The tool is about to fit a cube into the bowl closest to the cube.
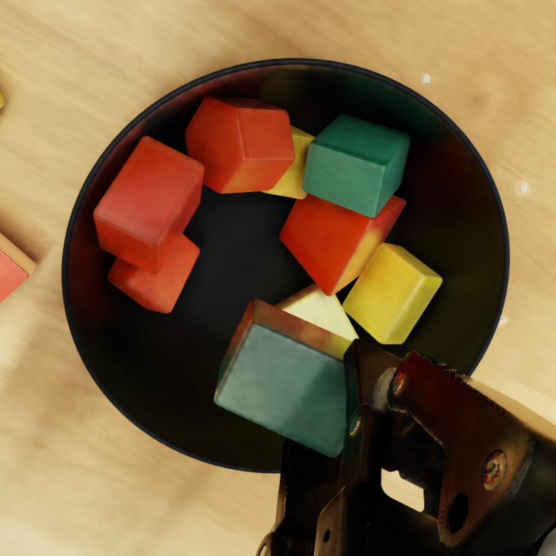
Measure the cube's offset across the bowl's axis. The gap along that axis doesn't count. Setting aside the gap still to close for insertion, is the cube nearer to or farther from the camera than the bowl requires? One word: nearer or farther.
farther

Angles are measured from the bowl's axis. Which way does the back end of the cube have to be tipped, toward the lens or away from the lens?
Away from the lens

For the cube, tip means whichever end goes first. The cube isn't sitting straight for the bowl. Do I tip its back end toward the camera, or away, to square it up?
Away

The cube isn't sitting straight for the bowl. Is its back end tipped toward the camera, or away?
Toward

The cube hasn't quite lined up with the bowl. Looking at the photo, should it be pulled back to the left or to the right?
It should be pulled back to the right.

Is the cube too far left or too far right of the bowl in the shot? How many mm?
Left, 5.8 mm

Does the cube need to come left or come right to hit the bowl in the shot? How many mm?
Right, 5.8 mm
